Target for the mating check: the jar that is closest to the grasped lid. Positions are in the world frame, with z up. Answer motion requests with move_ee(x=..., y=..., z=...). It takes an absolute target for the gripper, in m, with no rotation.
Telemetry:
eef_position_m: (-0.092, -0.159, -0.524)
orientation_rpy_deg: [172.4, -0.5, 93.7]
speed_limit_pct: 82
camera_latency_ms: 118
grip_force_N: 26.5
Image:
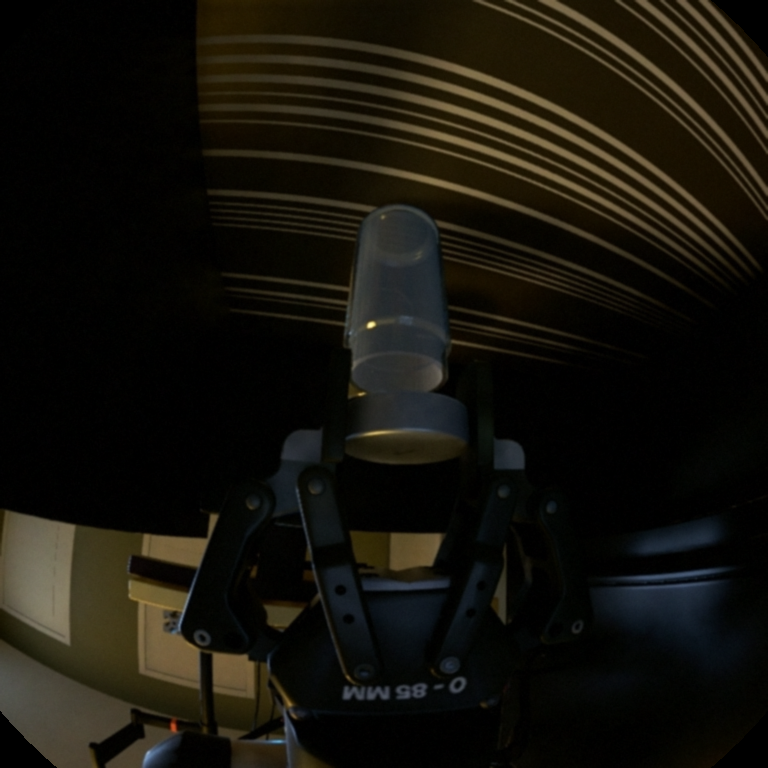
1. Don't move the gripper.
move_ee(x=-0.092, y=-0.159, z=-0.524)

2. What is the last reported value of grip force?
26.5 N
